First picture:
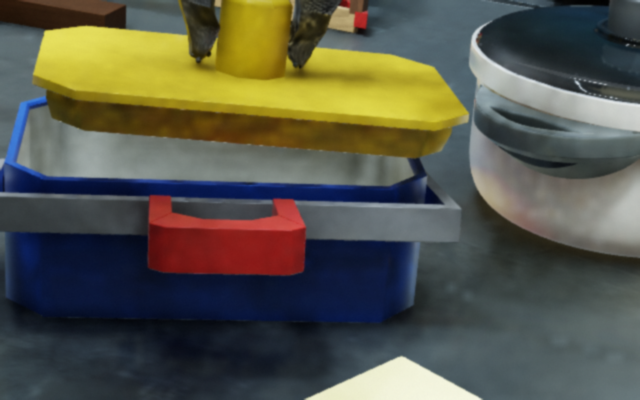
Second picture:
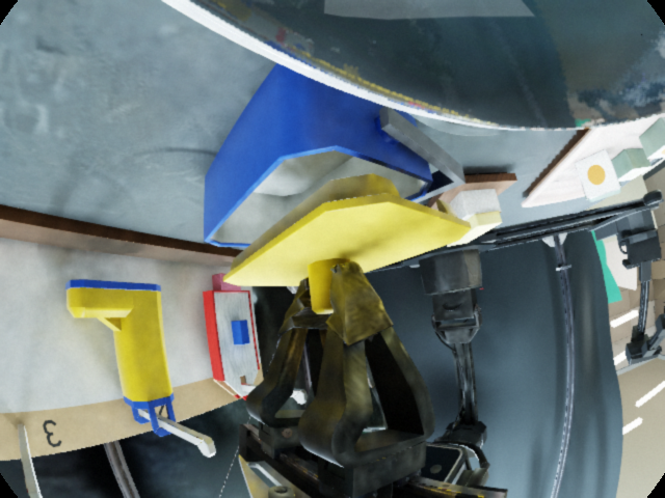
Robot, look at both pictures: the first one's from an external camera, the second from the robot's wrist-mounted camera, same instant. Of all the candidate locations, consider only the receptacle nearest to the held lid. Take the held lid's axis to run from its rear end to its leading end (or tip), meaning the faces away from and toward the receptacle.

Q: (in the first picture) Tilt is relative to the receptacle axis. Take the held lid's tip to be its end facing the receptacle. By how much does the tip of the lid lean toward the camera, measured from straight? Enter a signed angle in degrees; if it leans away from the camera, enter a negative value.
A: 3.5°
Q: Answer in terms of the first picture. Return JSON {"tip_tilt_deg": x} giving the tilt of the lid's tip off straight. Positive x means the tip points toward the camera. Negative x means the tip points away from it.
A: {"tip_tilt_deg": 3.5}
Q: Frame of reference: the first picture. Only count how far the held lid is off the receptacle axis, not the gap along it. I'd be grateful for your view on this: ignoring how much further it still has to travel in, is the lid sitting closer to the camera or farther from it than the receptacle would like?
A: closer
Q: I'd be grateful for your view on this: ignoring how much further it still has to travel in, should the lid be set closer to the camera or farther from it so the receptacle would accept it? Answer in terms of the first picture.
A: farther
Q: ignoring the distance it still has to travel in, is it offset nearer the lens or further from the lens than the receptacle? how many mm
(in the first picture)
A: nearer the lens, 8 mm
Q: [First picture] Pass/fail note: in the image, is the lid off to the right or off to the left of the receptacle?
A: Off to the right
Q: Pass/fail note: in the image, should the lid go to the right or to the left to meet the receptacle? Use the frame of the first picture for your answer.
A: To the left
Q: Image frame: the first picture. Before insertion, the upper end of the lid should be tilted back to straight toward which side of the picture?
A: Left
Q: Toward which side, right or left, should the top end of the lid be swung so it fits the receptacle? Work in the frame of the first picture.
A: left
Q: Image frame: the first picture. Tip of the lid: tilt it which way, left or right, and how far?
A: 3.1° to the right
